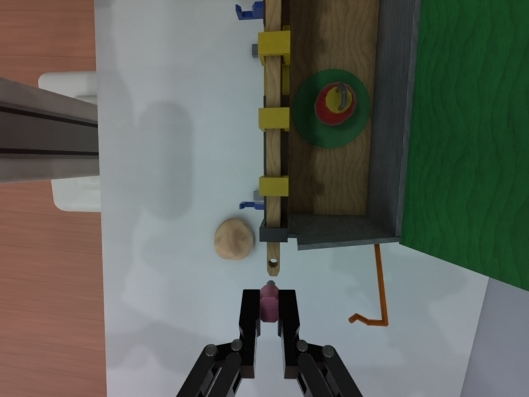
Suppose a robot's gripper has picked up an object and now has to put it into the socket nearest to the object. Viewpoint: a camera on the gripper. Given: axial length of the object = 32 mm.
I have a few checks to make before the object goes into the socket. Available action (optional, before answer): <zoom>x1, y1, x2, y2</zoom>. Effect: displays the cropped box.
<zoom>220, 230, 320, 330</zoom>
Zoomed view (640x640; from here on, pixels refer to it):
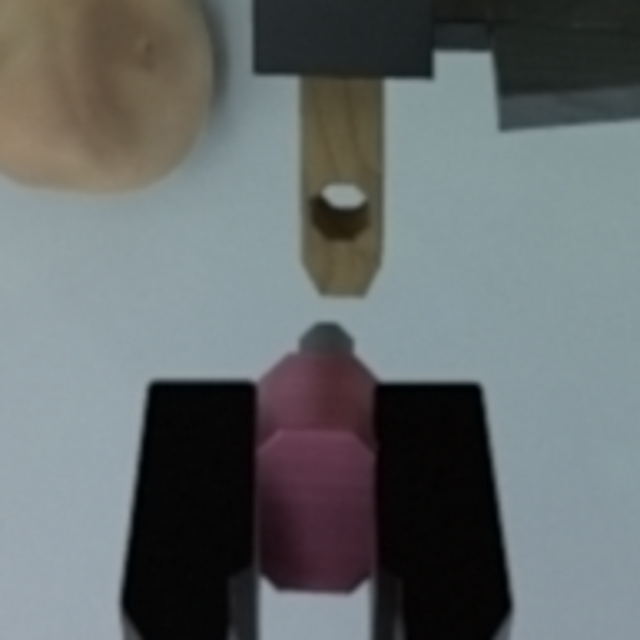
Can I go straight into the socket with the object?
Not yet. Swing the object's rear end 5 degrees further from the camera, pivoting on its leading end. Shift the object 1 mm to the left. Then guide it straight in.
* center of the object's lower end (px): (328, 332)
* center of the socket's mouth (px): (341, 212)
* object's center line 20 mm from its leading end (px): (320, 434)
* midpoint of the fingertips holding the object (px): (316, 425)
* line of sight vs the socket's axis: 24 degrees
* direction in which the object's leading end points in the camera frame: [0.06, -0.07, 1.00]
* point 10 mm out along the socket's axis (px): (334, 252)
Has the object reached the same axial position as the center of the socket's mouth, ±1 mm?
no
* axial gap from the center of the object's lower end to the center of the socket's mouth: 27 mm
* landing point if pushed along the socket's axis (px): (346, 210)
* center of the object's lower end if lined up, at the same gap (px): (321, 333)
